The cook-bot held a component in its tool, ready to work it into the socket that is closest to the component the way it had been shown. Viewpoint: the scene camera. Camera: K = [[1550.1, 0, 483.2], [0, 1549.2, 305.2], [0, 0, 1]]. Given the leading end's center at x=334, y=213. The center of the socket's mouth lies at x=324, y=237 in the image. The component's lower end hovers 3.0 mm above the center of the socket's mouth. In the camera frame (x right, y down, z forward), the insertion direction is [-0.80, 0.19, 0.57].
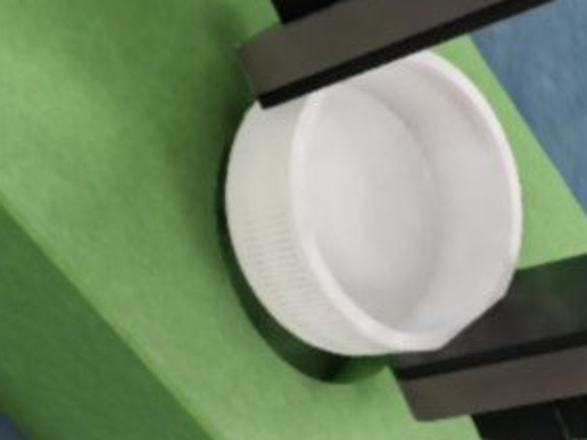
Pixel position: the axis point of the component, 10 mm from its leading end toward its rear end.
x=394, y=199
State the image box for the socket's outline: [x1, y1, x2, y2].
[216, 93, 418, 384]
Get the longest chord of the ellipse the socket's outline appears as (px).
299 px
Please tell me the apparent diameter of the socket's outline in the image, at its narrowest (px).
191 px
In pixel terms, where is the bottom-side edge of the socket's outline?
x=367, y=379
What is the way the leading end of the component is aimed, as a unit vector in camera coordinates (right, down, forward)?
[-0.70, 0.10, 0.70]
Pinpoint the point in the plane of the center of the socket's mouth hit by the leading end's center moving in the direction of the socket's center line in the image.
x=313, y=219
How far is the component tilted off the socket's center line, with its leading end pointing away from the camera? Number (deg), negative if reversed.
+10.5
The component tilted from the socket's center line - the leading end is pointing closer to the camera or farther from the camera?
Farther
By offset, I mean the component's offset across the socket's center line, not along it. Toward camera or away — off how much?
0.9 mm toward the camera.
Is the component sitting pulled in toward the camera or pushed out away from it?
Pulled in toward the camera, 0.9 mm.
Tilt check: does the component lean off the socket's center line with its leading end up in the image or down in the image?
Up
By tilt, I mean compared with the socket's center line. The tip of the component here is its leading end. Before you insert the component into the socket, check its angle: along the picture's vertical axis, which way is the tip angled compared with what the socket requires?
Up
